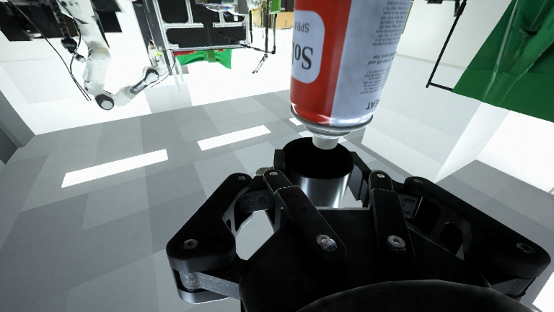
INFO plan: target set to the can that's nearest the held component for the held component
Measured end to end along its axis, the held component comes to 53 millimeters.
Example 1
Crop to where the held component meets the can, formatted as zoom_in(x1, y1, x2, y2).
zoom_in(260, 100, 370, 210)
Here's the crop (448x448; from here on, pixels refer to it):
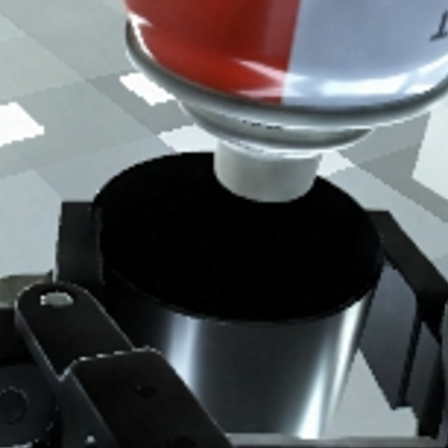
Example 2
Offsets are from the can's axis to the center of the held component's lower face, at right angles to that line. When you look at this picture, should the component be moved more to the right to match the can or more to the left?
right
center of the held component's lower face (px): [233, 225]
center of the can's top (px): [263, 177]
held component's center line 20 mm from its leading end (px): [219, 309]
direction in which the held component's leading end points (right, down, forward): [0.02, -0.81, -0.59]
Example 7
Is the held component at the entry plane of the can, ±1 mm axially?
no
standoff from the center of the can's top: 10.8 mm
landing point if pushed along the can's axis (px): [241, 175]
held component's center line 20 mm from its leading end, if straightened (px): [220, 309]
